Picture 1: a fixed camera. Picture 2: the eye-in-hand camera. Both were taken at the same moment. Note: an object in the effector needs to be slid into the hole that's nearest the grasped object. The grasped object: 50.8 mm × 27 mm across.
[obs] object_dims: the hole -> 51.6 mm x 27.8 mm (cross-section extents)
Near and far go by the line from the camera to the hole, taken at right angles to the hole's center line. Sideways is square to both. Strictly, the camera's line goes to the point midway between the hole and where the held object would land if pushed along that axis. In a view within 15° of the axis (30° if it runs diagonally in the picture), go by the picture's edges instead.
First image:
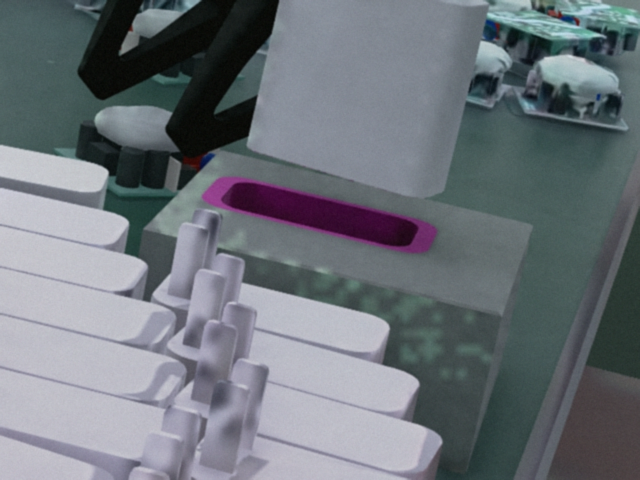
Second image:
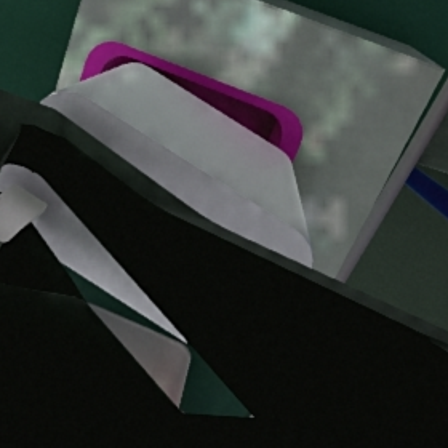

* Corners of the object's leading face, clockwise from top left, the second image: x=125, y=52, x=303, y=164, x=242, y=250, x=73, y=142

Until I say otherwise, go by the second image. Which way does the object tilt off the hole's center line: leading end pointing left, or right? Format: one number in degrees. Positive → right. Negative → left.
-0.2
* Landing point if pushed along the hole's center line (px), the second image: x=193, y=137
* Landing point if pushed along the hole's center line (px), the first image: x=335, y=217
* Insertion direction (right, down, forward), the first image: [-0.19, 0.94, 0.29]
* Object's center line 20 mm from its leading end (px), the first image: x=362, y=95

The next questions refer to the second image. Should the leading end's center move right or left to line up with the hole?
Left

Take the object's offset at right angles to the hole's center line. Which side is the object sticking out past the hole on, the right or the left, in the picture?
right
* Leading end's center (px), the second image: x=185, y=153
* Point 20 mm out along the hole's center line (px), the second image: x=165, y=153

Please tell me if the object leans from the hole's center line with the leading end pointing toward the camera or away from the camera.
Away

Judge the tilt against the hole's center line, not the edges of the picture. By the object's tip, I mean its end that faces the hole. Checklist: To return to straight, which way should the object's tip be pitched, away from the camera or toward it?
The tip should be pitched 5.3° toward the camera.
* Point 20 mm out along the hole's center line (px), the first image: x=335, y=142

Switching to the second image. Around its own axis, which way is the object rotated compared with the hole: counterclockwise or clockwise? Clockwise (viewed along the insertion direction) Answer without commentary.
Clockwise
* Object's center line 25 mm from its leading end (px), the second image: x=170, y=182
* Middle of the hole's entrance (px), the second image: x=180, y=130
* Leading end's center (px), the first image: x=345, y=169
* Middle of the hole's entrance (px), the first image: x=320, y=213

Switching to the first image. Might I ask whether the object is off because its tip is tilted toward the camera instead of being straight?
Yes

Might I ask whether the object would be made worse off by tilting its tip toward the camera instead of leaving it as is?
Yes

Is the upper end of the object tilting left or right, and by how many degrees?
Right, 1.6 degrees
